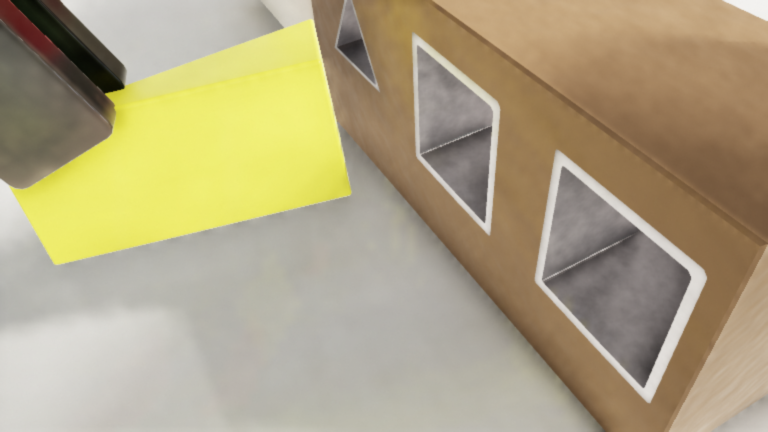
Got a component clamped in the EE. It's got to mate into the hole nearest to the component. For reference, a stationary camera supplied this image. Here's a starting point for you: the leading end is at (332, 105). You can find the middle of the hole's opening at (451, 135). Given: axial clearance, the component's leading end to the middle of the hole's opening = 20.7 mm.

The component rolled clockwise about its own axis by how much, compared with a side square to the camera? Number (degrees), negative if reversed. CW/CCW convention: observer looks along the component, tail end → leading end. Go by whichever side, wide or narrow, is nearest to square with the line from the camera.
23
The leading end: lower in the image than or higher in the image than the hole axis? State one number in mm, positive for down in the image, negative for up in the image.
-14.4
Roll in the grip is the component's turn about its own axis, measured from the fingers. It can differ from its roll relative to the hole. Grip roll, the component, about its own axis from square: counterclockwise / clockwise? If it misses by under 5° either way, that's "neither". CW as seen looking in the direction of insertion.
Counterclockwise
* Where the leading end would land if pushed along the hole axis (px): (420, 73)
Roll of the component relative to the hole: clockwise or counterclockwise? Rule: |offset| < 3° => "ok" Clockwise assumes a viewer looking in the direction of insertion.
Counterclockwise
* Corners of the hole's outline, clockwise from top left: (416, 44), (493, 107), (485, 224), (419, 156)
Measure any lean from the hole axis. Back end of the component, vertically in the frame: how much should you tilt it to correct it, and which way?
8°, down
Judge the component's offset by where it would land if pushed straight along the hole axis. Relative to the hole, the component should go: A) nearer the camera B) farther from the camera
A
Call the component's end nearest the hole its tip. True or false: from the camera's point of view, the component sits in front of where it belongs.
False
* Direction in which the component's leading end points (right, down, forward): [0.98, -0.22, 0.03]
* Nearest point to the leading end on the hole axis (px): (363, 170)
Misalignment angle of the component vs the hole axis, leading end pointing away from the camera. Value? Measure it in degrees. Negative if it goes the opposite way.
-17
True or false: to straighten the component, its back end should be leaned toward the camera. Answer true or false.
true
